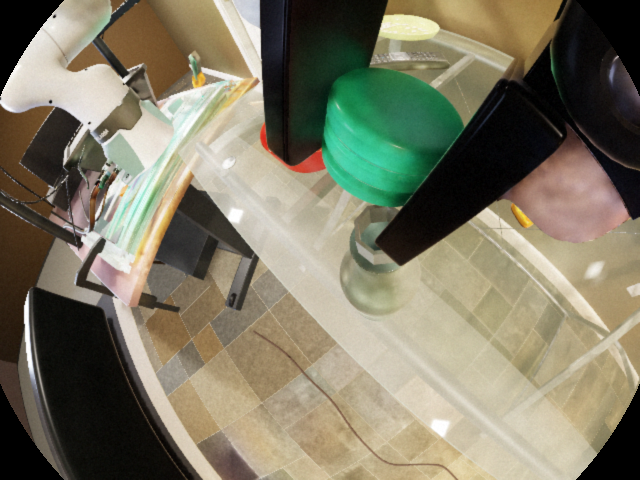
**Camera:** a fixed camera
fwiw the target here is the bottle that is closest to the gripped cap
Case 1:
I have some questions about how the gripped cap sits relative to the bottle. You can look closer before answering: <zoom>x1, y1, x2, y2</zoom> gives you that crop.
<zoom>260, 80, 480, 300</zoom>
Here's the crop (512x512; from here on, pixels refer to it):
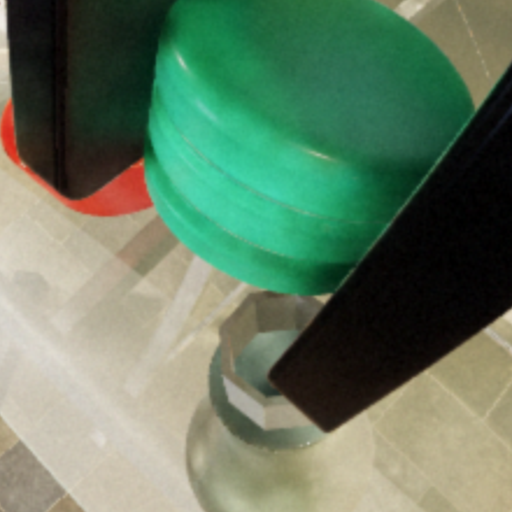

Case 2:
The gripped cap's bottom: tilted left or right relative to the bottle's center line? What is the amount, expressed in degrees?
17° left

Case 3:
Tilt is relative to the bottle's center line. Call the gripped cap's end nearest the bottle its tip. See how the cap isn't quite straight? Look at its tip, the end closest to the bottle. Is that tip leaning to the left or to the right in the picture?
Left
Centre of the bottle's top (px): (283, 344)
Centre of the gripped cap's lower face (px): (279, 178)
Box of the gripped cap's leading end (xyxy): [142, 88, 402, 298]
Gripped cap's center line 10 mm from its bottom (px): (312, 100)
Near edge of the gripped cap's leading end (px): (281, 296)
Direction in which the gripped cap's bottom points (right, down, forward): [-0.08, 0.36, 0.93]
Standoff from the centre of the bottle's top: 36.6 mm
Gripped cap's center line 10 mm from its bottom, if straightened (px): (275, 97)
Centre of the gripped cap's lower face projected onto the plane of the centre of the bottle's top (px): (281, 343)
